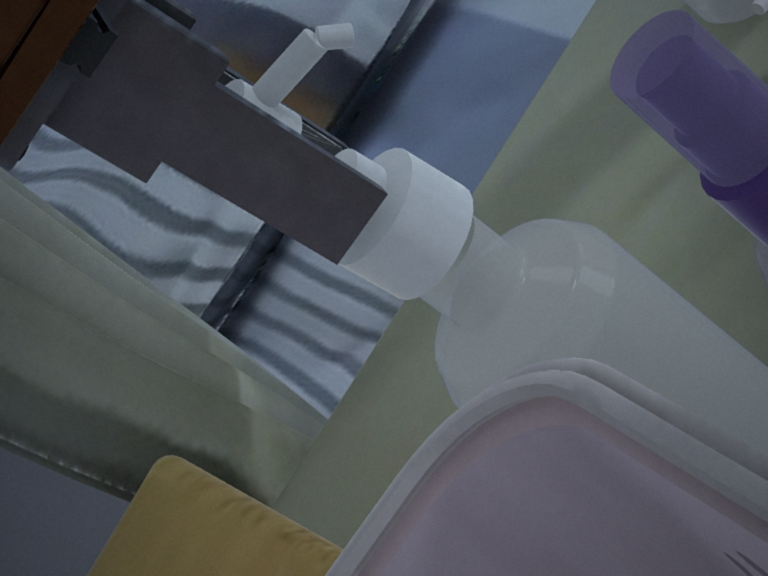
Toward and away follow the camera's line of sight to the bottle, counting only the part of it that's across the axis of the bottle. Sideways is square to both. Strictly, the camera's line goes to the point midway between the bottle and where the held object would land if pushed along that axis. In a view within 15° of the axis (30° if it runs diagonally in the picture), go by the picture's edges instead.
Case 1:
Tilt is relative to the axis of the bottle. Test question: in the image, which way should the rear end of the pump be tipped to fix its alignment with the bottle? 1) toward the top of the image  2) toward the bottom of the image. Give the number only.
1
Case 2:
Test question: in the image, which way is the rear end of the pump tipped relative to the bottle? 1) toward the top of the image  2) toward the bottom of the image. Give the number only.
2
